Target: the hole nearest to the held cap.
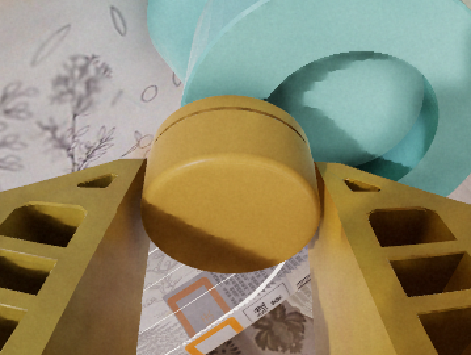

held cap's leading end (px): x=230, y=159
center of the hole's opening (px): x=349, y=133
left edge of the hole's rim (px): x=256, y=145
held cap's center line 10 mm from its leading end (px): x=230, y=197
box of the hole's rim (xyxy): [255, 51, 438, 199]
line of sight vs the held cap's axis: 41.3 deg
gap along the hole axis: 3 mm
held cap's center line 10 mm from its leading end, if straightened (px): x=229, y=197
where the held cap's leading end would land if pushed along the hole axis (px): x=230, y=149

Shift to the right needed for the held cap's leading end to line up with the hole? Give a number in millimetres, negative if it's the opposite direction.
23

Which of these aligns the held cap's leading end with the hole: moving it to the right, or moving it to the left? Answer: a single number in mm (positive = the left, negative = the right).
-23

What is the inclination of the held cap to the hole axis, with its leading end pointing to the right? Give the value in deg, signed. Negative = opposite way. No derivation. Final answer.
-1.0
